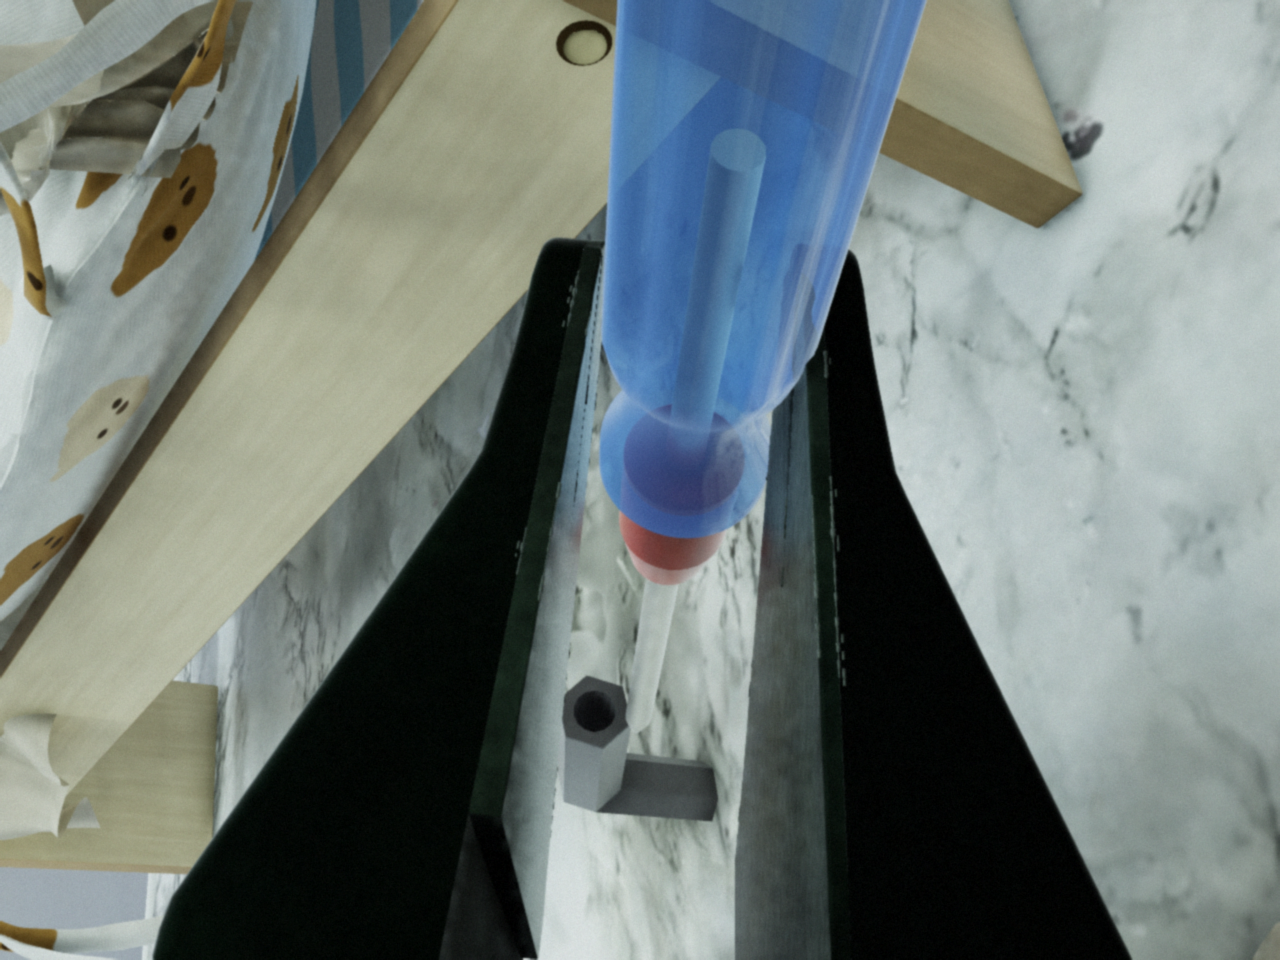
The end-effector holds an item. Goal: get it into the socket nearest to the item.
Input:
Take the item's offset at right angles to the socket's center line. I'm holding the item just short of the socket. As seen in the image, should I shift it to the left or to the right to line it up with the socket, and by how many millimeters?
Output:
To the left, 8.4 mm
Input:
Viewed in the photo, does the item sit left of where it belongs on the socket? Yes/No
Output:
No
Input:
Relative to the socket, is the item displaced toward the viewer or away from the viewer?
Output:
Toward the viewer
